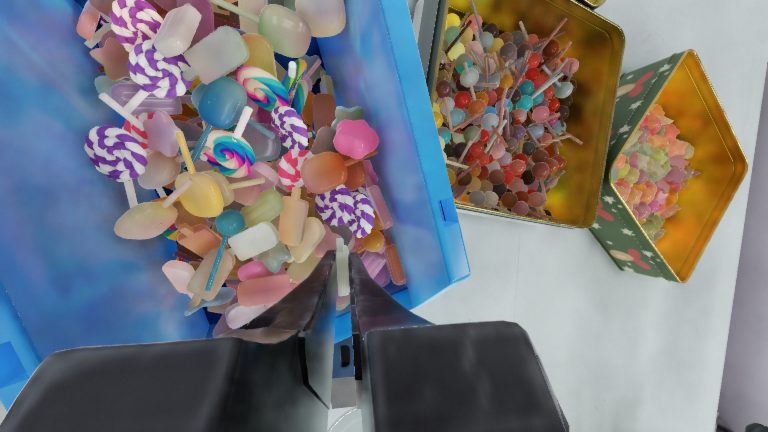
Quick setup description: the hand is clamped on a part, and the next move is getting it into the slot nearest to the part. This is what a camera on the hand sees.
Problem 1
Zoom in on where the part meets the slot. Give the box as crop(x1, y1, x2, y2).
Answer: crop(220, 190, 440, 410)
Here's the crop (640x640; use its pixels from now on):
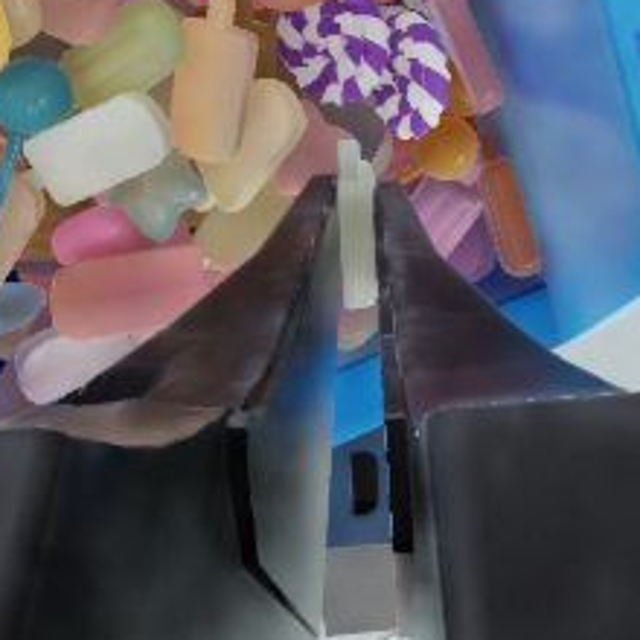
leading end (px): (361, 295)
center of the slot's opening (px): (364, 482)
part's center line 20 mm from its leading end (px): (357, 204)
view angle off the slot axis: 32°
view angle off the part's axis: 52°
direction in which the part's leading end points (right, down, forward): [-0.02, 0.92, 0.39]
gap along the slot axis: 0.058 m
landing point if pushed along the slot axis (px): (371, 476)
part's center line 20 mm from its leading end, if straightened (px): (357, 214)
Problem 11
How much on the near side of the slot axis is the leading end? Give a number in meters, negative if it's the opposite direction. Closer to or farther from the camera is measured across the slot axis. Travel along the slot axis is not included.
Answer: -0.001
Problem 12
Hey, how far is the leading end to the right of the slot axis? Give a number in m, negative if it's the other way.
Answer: 0.002
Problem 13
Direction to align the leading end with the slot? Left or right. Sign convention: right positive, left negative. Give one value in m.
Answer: -0.002
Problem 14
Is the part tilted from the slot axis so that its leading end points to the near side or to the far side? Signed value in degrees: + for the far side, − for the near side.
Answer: -8
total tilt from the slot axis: 8°
